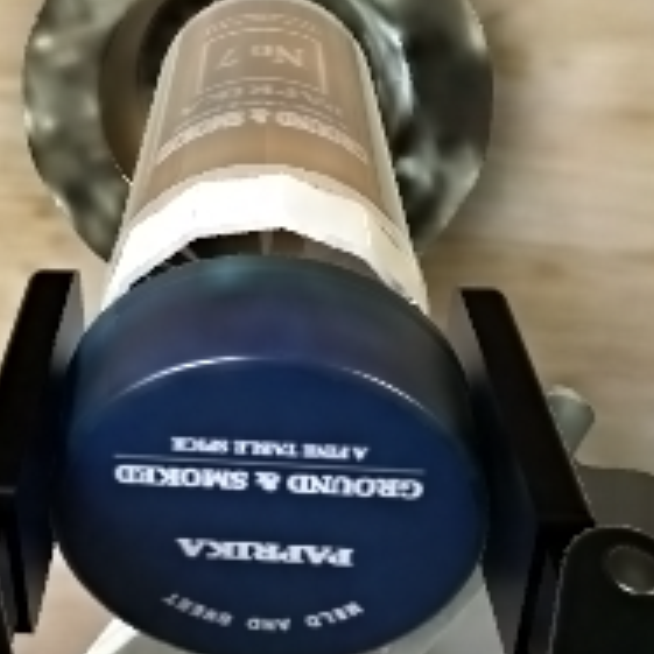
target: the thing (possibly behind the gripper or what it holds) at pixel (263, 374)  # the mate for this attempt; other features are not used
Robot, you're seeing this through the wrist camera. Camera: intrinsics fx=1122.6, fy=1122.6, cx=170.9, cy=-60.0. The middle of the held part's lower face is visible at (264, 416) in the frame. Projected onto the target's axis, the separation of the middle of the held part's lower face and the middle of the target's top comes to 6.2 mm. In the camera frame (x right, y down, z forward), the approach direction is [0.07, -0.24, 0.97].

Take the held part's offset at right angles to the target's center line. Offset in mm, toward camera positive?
-1.8 mm

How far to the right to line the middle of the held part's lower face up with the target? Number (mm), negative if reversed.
-0.1

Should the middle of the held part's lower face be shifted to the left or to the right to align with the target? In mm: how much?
0.1 mm left

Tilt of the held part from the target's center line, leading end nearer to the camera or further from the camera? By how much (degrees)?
10° nearer
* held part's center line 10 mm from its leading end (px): (265, 482)
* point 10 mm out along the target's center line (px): (263, 423)
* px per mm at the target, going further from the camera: 6.7
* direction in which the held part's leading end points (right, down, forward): [0.07, -0.40, 0.91]
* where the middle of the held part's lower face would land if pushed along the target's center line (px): (264, 385)
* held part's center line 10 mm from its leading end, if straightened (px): (264, 470)
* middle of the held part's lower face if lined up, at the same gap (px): (263, 403)
